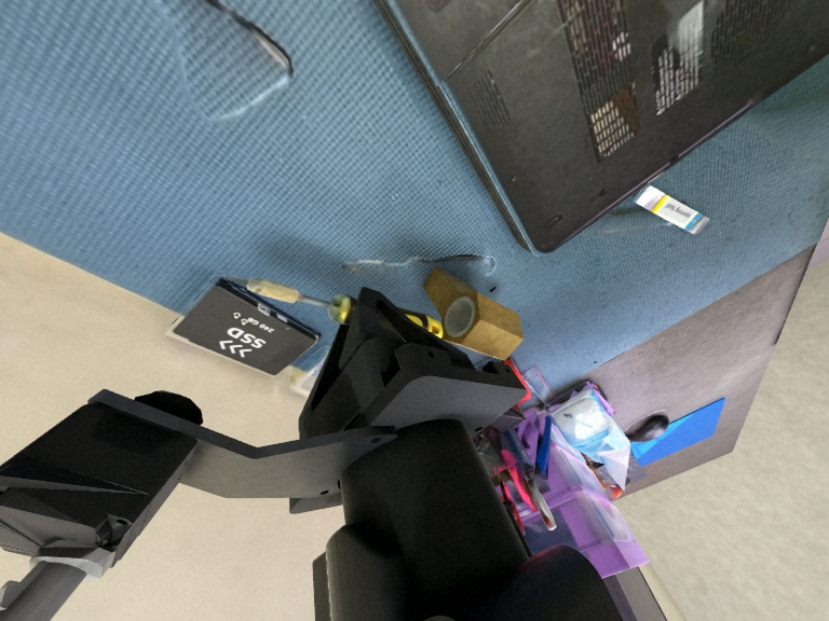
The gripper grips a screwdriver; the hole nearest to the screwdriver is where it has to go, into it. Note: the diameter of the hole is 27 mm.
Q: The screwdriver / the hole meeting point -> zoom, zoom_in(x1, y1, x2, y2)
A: zoom_in(340, 250, 500, 410)
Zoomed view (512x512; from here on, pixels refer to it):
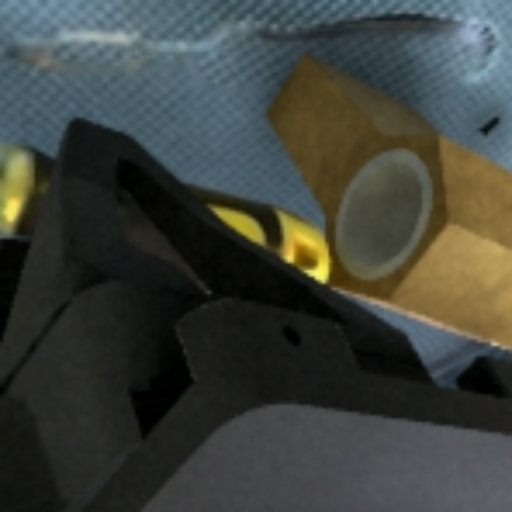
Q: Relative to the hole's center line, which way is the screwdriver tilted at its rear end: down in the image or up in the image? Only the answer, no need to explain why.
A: down
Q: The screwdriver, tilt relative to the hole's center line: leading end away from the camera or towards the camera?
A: away
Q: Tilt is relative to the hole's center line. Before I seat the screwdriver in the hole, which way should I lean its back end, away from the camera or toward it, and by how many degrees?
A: Away from the camera, by 6 degrees.
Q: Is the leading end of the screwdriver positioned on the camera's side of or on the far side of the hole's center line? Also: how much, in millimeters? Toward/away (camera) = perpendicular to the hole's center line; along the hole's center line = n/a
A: far side, 13.0 mm
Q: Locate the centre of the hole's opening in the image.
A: [380, 213]
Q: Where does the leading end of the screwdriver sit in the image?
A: [313, 268]
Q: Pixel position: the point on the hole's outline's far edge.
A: [348, 202]
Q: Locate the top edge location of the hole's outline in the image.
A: [402, 160]
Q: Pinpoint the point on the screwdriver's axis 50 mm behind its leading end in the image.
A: [144, 225]
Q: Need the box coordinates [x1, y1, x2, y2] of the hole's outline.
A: [342, 160, 422, 267]
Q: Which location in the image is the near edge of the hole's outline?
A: [417, 225]
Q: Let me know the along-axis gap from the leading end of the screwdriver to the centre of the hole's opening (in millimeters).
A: 2.8 mm
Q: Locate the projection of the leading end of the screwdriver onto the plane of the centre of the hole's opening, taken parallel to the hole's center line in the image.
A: [321, 271]
